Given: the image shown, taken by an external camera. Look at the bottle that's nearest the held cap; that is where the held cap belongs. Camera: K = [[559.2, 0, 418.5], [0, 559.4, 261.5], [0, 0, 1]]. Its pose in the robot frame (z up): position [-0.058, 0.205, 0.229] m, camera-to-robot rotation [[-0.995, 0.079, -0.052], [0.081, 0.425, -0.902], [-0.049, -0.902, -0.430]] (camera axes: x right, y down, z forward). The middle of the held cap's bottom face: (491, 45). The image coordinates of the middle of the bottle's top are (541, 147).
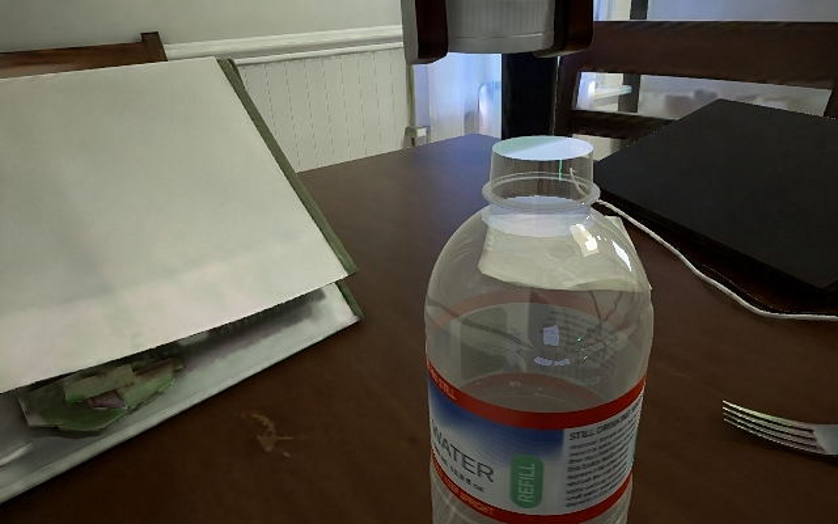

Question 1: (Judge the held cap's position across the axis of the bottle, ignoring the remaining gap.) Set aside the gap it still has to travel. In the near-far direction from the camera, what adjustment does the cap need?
Move it nearer the camera.
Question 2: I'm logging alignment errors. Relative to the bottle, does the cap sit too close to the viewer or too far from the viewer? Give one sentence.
It sits too far from the viewer.
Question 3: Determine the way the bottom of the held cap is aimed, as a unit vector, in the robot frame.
[0.02, -0.04, -1.00]
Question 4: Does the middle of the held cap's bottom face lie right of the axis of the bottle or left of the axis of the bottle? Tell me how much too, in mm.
13 mm left
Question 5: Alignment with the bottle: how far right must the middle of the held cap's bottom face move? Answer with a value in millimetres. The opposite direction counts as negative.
13
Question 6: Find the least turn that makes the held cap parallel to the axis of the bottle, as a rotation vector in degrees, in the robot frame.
[2, 1, 0]
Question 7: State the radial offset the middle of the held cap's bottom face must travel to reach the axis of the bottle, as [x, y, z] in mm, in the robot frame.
[-11.7, 5.9, 0.0]
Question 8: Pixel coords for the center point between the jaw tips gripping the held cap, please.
(494, 57)
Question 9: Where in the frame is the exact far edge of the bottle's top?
(540, 135)
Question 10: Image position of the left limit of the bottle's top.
(491, 147)
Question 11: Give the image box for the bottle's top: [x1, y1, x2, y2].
[491, 135, 593, 160]
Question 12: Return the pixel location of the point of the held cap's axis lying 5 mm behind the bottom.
(492, 23)
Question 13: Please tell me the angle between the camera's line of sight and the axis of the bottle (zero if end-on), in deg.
76
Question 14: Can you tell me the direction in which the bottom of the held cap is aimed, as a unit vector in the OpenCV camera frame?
[0.03, 0.88, 0.47]
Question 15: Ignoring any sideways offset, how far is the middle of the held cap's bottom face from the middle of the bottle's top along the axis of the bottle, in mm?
24 mm
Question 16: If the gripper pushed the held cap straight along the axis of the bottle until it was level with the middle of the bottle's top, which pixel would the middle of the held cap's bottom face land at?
(490, 144)
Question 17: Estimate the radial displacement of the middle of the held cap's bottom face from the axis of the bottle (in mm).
13
